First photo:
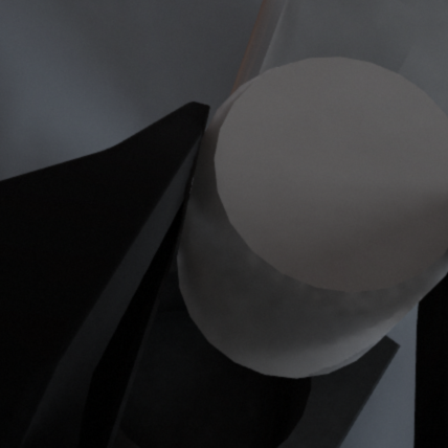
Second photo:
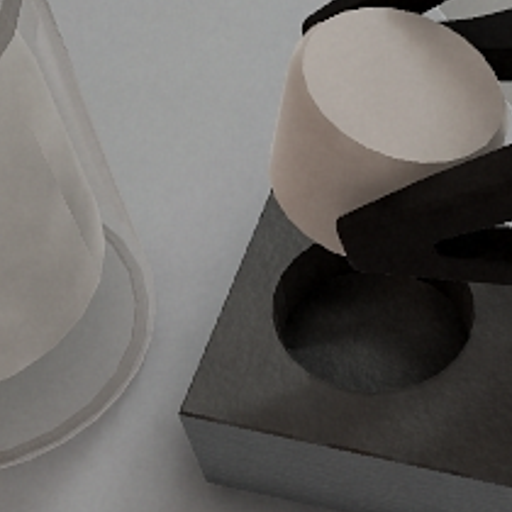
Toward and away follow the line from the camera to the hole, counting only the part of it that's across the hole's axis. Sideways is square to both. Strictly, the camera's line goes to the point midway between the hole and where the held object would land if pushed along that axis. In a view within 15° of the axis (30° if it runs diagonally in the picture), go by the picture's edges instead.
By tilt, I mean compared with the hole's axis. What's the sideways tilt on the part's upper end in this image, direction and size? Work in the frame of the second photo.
Right, 13°
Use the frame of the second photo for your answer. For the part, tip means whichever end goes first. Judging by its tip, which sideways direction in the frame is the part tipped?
Left
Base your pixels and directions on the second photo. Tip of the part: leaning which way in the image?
Left
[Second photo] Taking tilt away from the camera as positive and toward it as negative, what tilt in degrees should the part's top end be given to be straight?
+3°
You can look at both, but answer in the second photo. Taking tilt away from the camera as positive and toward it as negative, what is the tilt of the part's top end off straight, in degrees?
-3°
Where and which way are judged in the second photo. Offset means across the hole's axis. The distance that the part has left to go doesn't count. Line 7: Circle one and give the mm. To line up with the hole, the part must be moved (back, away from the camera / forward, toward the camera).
Forward, toward the camera, 4.6 mm
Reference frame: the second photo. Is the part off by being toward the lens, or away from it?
Away from the lens, 4.6 mm.
